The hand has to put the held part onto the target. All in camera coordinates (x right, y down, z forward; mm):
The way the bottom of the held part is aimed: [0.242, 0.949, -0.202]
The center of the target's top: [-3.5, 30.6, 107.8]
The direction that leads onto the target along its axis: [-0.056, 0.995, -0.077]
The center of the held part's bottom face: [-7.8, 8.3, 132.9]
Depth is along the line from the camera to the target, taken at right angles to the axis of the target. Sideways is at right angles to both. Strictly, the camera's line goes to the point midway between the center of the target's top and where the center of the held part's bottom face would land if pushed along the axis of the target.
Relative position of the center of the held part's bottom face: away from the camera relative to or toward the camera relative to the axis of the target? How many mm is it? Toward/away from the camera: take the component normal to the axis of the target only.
Away, 24 mm
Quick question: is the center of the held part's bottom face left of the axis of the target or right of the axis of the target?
Left
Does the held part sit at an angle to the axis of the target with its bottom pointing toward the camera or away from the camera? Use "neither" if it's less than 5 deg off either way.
Toward
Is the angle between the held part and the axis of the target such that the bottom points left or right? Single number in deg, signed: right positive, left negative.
17
